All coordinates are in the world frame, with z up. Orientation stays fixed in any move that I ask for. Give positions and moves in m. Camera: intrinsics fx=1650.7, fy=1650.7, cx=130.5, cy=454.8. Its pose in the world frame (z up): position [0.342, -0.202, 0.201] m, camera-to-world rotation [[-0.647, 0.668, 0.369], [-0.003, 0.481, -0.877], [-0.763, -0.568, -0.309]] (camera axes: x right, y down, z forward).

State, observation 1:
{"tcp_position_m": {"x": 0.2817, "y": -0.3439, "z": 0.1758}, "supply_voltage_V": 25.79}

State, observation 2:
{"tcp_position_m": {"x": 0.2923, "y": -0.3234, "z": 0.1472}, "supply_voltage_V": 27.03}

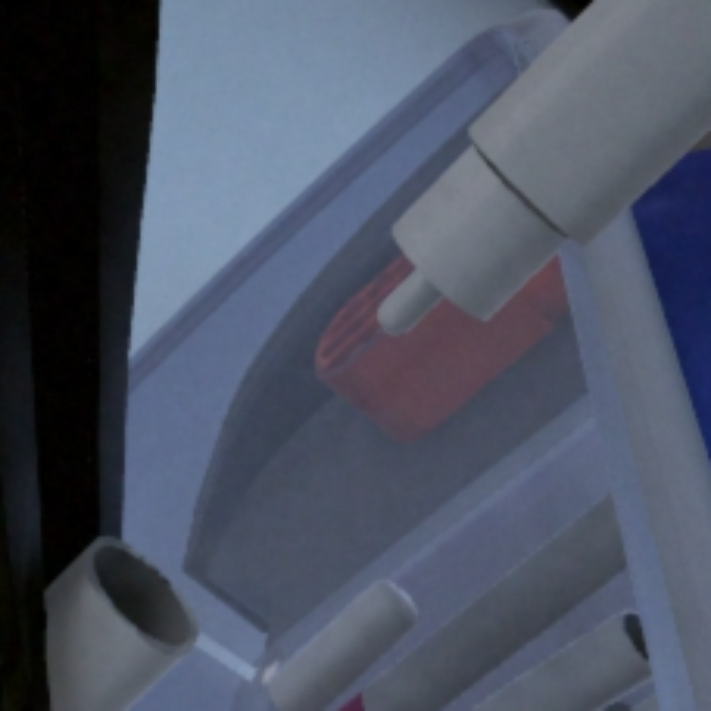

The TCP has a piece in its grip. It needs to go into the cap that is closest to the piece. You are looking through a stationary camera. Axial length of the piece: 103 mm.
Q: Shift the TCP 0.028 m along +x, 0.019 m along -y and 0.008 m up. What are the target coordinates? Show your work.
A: Now at {"x": 0.2923, "y": -0.3234, "z": 0.1472}
Move by {"x": 0.0280, "y": -0.0190, "z": 0.0080}
x: 0.2923 + 0.0280 = 0.3203
y: -0.3234 - 0.0190 = -0.3424
z: 0.1472 + 0.0080 = 0.1552
Answer: {"x": 0.3203, "y": -0.3424, "z": 0.1552}

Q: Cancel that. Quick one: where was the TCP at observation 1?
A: {"x": 0.2817, "y": -0.3439, "z": 0.1758}

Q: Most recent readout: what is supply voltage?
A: 27.03 V
